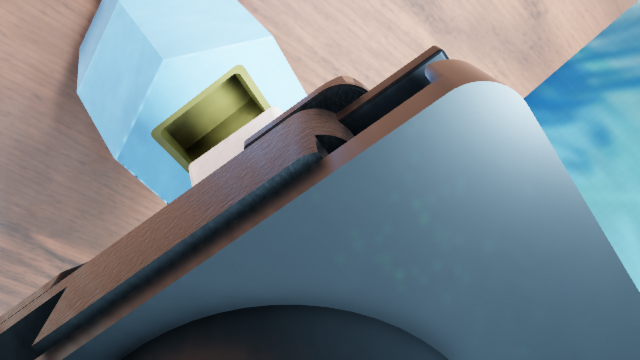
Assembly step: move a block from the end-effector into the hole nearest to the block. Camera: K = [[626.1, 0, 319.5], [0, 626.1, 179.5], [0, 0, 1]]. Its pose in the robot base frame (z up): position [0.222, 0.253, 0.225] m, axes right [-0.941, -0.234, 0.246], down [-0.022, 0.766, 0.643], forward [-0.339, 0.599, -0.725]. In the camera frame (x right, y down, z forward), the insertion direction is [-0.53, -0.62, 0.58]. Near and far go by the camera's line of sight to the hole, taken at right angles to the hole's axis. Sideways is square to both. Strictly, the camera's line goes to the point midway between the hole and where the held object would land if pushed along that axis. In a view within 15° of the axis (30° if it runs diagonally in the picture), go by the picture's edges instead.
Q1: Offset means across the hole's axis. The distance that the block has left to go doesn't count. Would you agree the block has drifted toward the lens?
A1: Yes
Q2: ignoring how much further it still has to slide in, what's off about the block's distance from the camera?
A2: it's too close
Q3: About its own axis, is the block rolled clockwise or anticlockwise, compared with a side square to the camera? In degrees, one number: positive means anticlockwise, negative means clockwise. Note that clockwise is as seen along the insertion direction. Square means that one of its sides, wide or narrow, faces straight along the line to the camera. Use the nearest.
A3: 20
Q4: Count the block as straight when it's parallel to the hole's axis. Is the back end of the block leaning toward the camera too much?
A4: Yes
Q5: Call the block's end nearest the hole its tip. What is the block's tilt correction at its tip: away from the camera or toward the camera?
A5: The tip needs 13° toward the camera.
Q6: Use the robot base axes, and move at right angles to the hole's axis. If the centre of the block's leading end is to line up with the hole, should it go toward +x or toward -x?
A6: -x
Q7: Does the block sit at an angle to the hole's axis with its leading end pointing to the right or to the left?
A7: Right
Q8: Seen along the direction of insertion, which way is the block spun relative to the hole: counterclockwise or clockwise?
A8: It's spun counterclockwise.
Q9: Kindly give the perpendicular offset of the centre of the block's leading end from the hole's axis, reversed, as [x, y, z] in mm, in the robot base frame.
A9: [-4.5, 10.4, -1.5]
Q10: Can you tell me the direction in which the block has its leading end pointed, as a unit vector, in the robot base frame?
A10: [0.02, 0.05, -1.00]
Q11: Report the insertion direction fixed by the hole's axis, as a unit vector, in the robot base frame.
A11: [0.32, 0.00, -0.95]
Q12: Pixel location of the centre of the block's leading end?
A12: (260, 166)
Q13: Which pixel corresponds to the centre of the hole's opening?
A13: (221, 129)
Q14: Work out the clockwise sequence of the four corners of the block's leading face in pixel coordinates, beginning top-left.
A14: (184, 164), (274, 101), (330, 168), (248, 223)
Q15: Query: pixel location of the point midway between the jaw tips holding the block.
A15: (277, 199)
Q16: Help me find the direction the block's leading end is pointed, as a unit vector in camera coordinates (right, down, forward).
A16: [-0.27, -0.61, 0.74]
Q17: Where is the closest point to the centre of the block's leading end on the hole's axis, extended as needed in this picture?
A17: (268, 190)
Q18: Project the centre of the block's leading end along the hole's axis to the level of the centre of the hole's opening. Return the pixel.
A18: (212, 104)
